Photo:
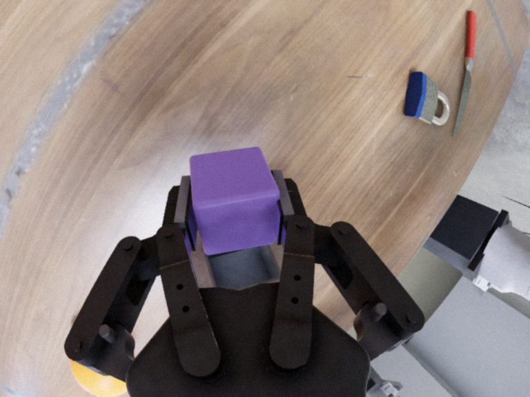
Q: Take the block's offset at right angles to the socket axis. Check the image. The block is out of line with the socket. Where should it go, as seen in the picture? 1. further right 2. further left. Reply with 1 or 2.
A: 1
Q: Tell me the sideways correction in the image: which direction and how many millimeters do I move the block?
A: Right, 2.2 mm
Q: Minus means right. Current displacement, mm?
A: 2.2 mm
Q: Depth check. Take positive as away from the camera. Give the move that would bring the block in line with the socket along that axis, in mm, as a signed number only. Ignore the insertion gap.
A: -8.4
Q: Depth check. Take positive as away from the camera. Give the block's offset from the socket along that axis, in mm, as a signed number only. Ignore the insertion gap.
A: +8.4
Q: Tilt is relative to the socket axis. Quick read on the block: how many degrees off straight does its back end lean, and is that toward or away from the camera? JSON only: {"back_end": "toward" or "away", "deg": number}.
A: {"back_end": "away", "deg": 3}
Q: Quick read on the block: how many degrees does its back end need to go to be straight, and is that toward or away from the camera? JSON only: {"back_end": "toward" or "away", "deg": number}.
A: {"back_end": "toward", "deg": 3}
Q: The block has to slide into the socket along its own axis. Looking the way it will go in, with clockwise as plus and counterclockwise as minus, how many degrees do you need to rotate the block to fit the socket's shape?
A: -6°
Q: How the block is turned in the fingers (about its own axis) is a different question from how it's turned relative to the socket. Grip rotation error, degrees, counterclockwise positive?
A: +7°
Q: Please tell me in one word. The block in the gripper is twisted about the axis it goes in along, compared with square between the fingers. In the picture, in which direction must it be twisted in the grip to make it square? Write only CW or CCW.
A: CW
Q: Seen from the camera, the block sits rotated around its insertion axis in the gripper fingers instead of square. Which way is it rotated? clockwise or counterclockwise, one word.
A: counterclockwise
